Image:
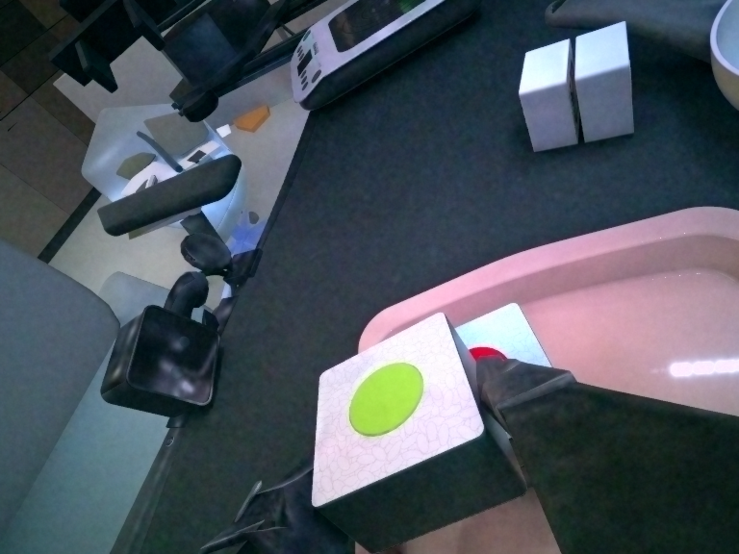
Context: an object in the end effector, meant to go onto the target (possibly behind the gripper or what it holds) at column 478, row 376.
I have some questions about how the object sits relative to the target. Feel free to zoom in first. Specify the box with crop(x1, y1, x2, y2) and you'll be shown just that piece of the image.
crop(230, 124, 660, 554)
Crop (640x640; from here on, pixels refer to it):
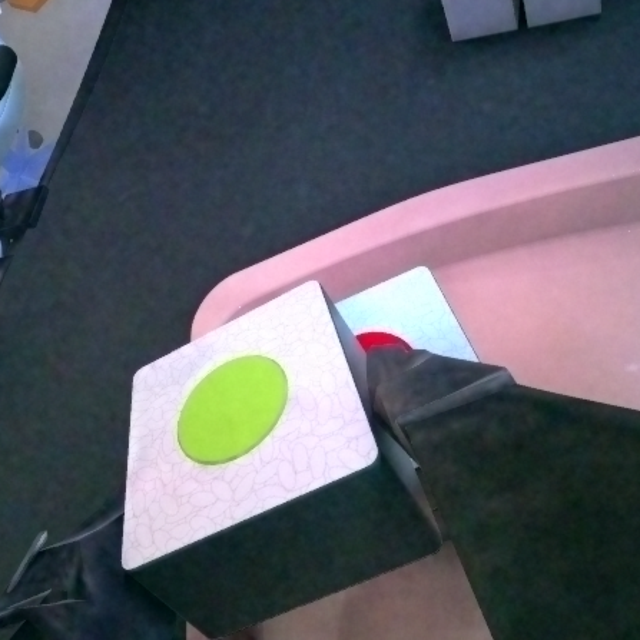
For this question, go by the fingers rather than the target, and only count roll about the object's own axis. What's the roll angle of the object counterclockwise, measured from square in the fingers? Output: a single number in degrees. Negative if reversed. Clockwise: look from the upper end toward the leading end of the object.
1
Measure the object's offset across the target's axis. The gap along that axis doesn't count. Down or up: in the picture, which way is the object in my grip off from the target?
down
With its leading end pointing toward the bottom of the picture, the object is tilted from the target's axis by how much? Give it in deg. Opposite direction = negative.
14
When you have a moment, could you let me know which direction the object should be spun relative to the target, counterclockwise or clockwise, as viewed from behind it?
Clockwise
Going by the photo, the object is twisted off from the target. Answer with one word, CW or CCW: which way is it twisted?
CCW
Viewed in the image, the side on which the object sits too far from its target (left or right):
Left
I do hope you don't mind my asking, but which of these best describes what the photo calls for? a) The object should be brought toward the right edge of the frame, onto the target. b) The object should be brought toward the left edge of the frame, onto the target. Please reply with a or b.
a
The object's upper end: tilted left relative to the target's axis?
Yes
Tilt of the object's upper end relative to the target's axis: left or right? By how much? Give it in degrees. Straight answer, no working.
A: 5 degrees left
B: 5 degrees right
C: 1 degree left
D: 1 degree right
A
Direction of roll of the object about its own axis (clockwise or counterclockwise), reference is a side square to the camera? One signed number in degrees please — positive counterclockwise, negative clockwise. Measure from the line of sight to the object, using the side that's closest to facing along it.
-24
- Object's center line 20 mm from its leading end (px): [234, 411]
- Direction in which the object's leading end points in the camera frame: [0.53, 0.72, 0.45]
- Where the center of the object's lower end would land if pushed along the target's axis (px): [318, 502]
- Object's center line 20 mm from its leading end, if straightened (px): [244, 439]
